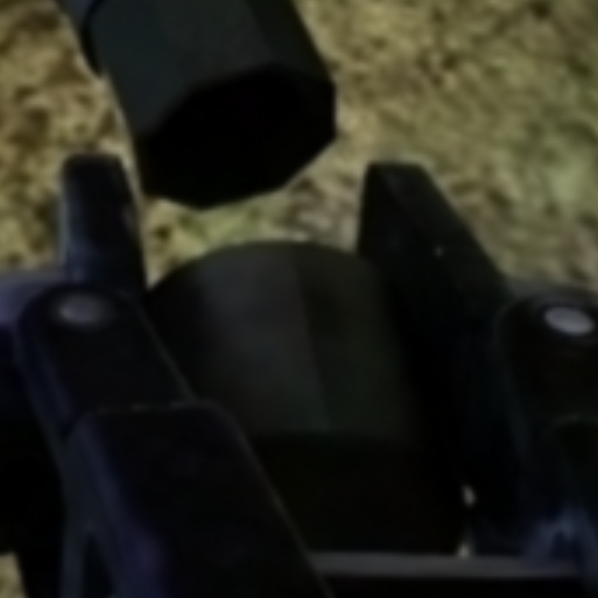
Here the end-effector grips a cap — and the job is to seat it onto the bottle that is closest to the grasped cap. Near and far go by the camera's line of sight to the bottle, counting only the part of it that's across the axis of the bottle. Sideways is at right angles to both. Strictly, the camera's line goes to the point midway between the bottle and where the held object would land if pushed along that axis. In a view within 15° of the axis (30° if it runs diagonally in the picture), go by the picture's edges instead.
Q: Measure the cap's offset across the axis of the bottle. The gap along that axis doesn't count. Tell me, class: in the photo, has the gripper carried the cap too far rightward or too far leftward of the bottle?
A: It has carried it too far leftward.

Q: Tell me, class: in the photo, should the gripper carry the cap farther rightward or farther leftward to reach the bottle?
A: It should carry it farther rightward.

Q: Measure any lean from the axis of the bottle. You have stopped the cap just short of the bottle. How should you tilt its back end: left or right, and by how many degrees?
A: Right, 8°

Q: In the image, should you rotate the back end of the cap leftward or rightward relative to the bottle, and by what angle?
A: Rightward, 8°

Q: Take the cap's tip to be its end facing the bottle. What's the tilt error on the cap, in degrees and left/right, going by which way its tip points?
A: 8° right

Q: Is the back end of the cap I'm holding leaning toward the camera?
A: Yes.

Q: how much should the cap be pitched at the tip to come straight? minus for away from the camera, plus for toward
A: +14°

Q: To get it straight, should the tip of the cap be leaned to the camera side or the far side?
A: Lean it 14° to the camera side.

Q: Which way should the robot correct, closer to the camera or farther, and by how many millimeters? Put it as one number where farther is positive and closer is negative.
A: -5.3 mm

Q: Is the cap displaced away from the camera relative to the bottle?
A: Yes

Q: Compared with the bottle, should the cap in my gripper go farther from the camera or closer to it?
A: It should go closer to the camera.
